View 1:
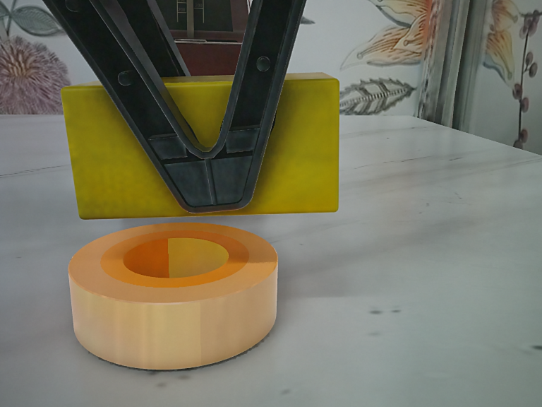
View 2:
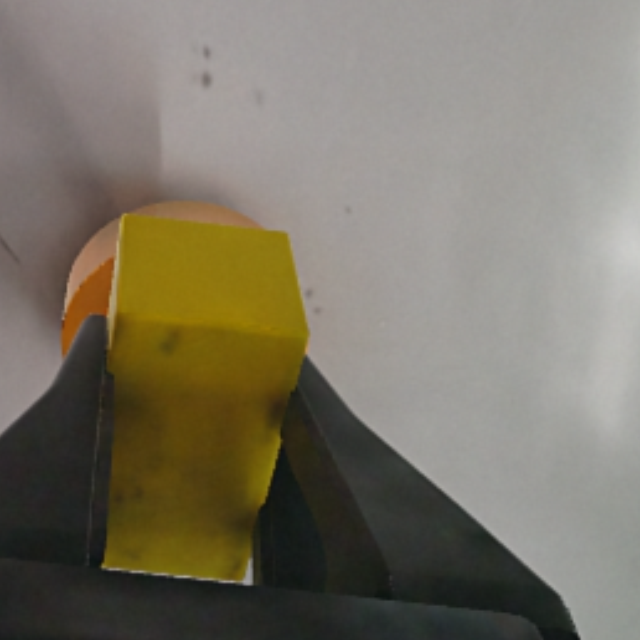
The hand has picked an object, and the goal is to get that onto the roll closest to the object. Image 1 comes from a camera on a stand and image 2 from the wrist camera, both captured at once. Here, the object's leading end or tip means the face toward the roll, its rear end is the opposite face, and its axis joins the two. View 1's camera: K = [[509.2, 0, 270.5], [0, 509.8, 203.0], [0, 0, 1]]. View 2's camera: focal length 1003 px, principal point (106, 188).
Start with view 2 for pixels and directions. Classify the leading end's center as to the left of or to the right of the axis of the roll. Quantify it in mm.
0 mm

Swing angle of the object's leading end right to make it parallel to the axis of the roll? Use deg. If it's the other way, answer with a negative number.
0

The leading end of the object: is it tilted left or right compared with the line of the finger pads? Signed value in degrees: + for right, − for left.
0

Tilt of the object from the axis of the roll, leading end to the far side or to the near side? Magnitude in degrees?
near side, 3°

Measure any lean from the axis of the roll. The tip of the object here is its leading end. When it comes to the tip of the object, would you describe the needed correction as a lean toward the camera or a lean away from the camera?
Away

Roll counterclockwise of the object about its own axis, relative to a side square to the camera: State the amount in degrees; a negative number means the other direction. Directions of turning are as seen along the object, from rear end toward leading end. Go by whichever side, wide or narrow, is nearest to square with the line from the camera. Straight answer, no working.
-10

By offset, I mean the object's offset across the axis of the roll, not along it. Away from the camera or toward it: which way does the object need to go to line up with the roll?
away

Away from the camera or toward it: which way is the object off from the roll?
toward
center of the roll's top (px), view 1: (176, 255)
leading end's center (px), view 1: (215, 198)
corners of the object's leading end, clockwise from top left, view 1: (77, 221), (116, 186), (325, 180), (339, 213)
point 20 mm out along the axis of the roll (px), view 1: (174, 178)
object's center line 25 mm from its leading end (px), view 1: (208, 96)
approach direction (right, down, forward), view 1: [-0.02, 0.96, 0.29]
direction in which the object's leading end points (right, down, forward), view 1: [0.03, 0.96, 0.29]
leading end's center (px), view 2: (182, 348)
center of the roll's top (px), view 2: (184, 345)
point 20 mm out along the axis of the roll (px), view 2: (187, 407)
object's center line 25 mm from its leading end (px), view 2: (185, 443)
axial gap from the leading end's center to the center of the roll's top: 14 mm
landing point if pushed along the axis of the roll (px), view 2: (180, 305)
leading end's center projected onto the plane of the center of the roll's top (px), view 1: (215, 252)

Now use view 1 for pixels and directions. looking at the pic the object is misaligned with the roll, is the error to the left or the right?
to the right
